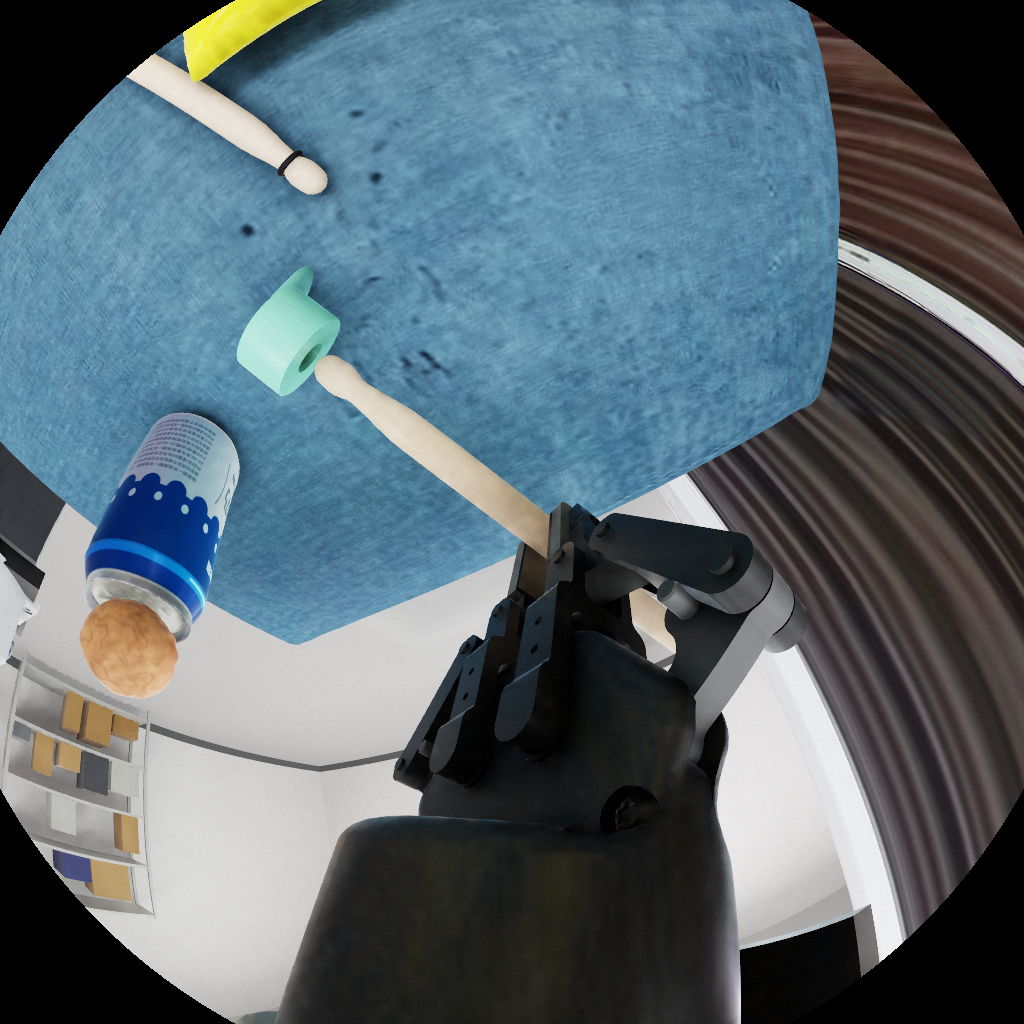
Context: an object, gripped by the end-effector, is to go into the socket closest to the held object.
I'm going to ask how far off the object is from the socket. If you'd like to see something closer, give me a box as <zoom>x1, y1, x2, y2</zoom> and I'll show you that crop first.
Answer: <zoom>300, 320, 440, 460</zoom>
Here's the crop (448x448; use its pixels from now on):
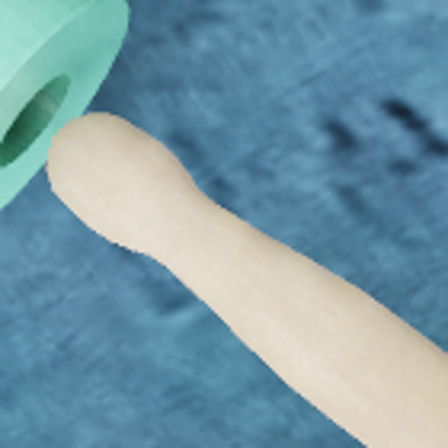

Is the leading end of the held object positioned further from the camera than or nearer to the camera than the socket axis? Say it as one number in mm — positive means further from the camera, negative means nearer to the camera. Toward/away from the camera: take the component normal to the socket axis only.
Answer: 1.5

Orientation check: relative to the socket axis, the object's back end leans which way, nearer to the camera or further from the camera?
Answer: nearer

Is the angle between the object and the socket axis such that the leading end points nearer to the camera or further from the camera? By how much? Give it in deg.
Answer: further, 8°
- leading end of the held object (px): x=60, y=135
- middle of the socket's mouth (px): x=32, y=121
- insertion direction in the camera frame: [-0.74, -0.57, -0.35]
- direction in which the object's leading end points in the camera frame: [-0.78, -0.60, -0.20]
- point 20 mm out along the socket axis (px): x=153, y=214
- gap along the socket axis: 3.7 mm
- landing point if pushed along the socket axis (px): x=38, y=118
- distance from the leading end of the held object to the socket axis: 1.7 mm
